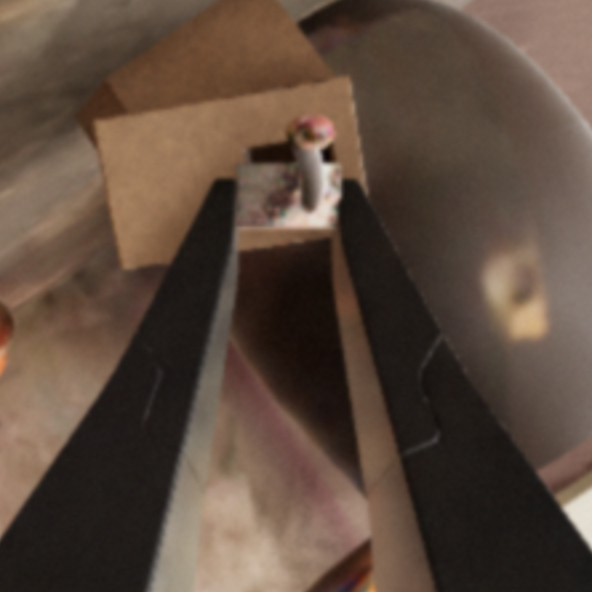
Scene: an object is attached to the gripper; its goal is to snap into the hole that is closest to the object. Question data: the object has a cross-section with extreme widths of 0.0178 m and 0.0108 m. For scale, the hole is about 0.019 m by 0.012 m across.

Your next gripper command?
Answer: Tilt the object's tail end 3.0 degrees left and 12.7 degrees down in the image, pivoting on its leading end. Roll it 9.9 degrees counterclockwise, as seen from its tail end. Shift the object 1 mm right and 3 mm up in the image. Then guide it straight in.

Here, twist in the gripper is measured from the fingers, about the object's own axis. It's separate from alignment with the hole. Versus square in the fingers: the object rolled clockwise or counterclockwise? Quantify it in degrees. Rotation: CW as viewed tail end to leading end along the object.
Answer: 0.1 degrees counterclockwise
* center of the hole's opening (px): (291, 169)
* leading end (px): (285, 199)
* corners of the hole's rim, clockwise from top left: (243, 148), (331, 133), (340, 189), (252, 203)
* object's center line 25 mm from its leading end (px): (295, 186)
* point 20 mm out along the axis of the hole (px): (293, 180)
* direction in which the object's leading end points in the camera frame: [0.01, 0.08, 1.00]

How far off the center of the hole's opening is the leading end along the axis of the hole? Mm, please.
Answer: Hard to tell when looking along the axis: probably 20 to 38 mm. A look from the side would help.
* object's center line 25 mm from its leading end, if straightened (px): (286, 223)
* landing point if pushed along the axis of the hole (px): (285, 182)
